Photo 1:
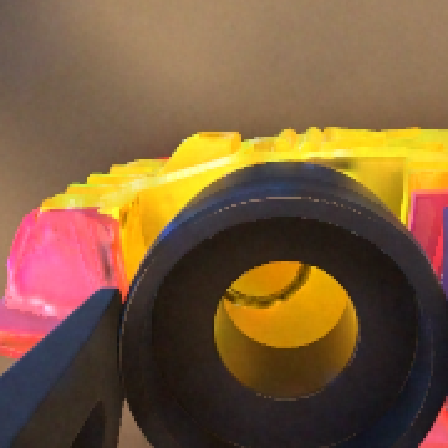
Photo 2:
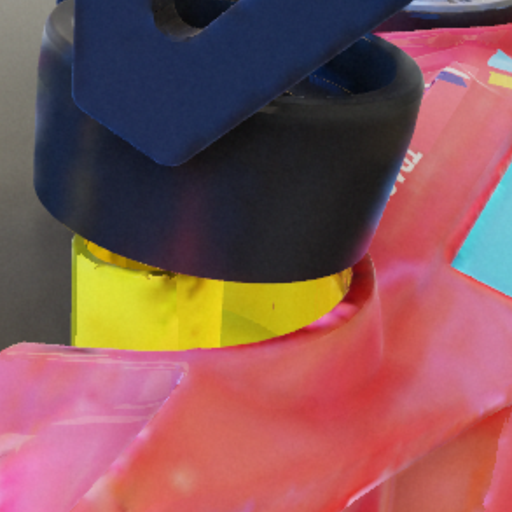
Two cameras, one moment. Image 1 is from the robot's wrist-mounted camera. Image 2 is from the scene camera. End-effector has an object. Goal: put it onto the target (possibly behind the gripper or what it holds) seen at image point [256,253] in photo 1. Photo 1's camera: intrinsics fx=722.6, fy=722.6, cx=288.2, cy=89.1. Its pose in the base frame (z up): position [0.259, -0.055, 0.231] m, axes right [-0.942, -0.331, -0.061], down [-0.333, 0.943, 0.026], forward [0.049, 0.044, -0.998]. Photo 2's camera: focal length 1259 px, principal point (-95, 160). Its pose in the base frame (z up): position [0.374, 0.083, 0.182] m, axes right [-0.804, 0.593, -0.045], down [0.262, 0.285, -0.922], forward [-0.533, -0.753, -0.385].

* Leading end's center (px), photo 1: (285, 287)
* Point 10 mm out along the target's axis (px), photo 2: (150, 171)
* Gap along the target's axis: 4 mm
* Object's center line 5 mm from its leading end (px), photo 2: (204, 169)
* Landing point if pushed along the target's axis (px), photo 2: (196, 232)
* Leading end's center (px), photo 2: (197, 203)
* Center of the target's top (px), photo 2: (147, 240)

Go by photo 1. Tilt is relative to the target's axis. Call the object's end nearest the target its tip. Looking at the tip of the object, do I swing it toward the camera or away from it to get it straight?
Away

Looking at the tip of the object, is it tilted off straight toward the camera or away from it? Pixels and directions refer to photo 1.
Toward

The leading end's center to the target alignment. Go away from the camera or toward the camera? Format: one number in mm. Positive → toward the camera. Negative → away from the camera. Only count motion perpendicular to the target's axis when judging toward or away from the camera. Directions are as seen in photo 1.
+3

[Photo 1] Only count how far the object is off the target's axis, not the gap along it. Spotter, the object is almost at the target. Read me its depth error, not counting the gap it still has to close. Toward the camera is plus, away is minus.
-3 mm

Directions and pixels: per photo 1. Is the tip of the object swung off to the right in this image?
No.

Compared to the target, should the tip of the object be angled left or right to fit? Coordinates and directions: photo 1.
Right.
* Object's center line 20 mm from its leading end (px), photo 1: (285, 346)
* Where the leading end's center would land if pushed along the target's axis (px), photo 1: (287, 280)
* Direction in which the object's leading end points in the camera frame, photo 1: [-0.01, -0.15, 0.99]
